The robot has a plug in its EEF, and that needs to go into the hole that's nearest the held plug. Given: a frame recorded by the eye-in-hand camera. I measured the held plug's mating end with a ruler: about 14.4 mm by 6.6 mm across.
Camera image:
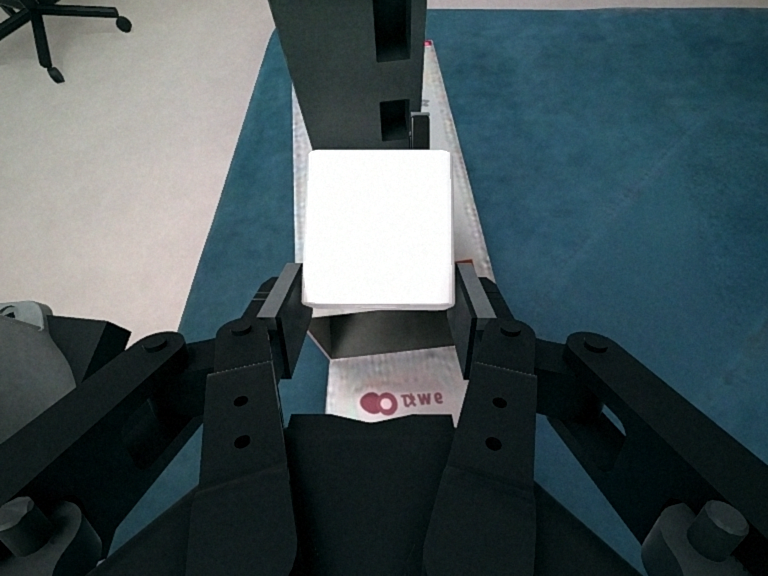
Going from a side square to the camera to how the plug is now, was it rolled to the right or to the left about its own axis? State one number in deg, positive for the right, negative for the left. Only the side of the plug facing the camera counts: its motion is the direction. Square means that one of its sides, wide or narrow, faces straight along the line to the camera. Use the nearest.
4
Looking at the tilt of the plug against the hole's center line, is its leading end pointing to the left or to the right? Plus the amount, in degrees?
9 degrees right
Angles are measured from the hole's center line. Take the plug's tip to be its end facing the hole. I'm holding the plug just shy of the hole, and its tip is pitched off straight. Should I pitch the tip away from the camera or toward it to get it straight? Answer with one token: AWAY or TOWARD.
AWAY
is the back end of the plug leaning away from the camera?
yes
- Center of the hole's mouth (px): (394, 121)
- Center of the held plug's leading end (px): (418, 122)
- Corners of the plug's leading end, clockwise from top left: (411, 111), (429, 111), (426, 133), (409, 133)
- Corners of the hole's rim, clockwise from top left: (379, 101), (409, 98), (408, 138), (381, 141)
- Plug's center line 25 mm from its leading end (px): (419, 187)
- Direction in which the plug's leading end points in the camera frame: [0.01, -0.99, 0.12]
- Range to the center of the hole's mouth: 15.5 cm
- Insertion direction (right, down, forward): [-0.10, -0.91, 0.40]
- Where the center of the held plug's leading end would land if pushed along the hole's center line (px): (417, 116)
